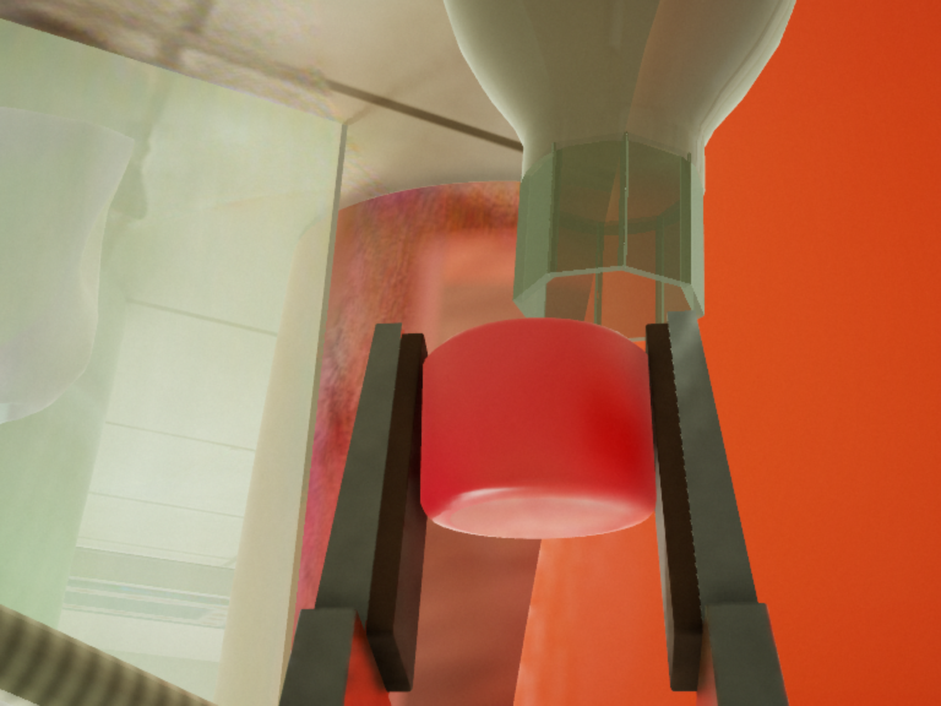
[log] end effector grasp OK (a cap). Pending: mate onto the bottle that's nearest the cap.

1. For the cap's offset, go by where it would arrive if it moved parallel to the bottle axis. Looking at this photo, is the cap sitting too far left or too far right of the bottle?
It's sitting too far left.
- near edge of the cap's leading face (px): [534, 312]

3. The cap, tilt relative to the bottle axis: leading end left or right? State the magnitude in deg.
left, 4 degrees

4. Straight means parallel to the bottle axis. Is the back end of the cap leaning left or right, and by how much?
Right, 4°
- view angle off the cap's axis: 69 degrees
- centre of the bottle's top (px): [608, 308]
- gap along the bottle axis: 5.7 mm
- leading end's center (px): [535, 357]
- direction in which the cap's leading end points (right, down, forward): [0.01, -0.93, 0.37]

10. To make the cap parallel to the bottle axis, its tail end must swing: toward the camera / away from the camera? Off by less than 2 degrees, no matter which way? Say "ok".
ok
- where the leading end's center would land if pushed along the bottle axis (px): [538, 319]

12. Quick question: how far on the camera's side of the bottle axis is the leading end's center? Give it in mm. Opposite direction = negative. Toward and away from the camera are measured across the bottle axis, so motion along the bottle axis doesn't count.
-4.7

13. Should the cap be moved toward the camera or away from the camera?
toward the camera
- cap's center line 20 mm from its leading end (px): [538, 497]
